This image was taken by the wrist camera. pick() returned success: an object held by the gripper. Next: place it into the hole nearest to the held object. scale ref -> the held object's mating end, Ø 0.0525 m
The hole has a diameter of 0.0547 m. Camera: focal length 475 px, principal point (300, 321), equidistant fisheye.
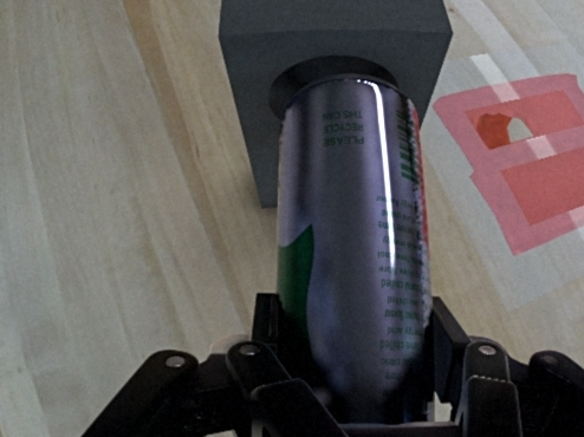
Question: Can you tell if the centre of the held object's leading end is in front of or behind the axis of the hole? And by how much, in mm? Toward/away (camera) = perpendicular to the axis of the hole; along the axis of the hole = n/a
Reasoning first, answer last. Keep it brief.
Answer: Leading end at (348, 107), hole at (334, 98)
Gap along the axis ≈ 10.5 mm
Pushed straight in, it lands at (346, 87)
Its miss has a component of 10.4 px toward the viewer
Scale that way ≈ 1.46 px/mm
Offset = 10.4 / 1.46 = 7.1 mm
Final answer: 7.1 mm in front
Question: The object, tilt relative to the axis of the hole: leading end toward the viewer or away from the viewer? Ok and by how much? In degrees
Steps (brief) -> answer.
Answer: If it were straight, the object would be seen about 54° from end-on
It's seen about 54° from end-on
Its back end leans 54 - 54 = 0°
Final answer: 0°
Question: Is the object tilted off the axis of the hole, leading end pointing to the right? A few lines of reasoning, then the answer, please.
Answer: Leading end at (348, 107)
50 mm back along its center line: (352, 224)
If it were straight, that would be at (358, 223)
The difference has a component of 6.6 px to the left
At about 2.86 px/mm, that's 6.6 / 2.86 = 2.3 mm
Its back end leans asin(2.3 / 50) = 3° that way, so its leading end points to the right
Final answer: yes
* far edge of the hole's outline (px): (338, 133)
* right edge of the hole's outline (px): (399, 94)
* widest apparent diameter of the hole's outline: 132 px
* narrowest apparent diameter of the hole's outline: 78 px
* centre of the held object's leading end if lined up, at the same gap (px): (335, 118)
